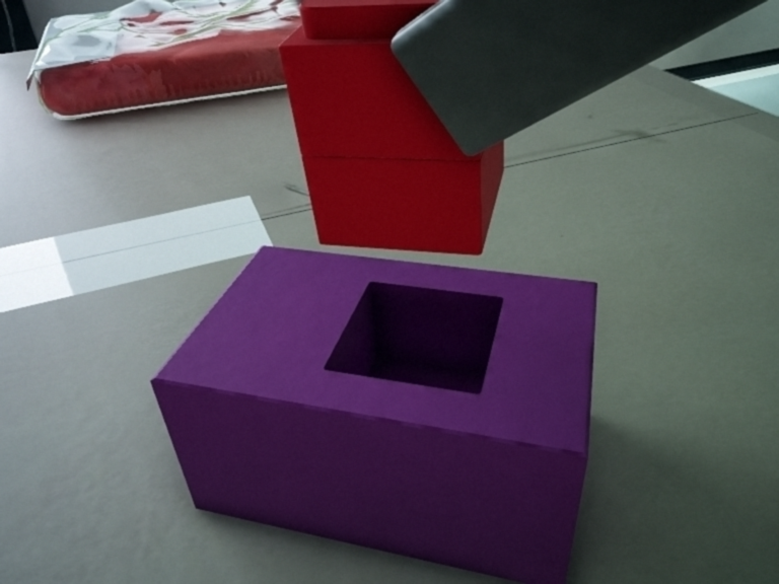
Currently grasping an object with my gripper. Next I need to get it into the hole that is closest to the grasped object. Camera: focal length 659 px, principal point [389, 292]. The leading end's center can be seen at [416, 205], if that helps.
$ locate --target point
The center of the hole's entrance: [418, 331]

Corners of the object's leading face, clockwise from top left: [364, 165], [504, 170], [481, 256], [318, 245]
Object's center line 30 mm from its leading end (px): [403, 60]
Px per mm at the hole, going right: 4.3
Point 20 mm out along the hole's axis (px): [416, 259]
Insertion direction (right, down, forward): [0.05, 0.81, 0.58]
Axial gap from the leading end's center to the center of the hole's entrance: 33.3 mm
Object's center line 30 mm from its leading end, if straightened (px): [411, 57]
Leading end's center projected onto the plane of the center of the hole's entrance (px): [420, 331]
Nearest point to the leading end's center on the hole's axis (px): [414, 205]

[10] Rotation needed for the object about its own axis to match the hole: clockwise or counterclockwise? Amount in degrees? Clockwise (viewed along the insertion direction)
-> Clockwise, 1°

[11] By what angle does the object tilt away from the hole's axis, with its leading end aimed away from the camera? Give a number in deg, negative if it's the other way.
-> 3

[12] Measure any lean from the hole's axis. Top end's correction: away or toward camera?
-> away

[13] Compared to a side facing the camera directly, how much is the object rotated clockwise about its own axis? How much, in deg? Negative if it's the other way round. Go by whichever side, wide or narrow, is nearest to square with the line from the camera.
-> 16

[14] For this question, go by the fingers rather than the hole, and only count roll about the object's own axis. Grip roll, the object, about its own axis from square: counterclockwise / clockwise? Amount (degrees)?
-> Clockwise, 1°

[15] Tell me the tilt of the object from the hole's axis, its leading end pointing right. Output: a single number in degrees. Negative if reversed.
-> 3
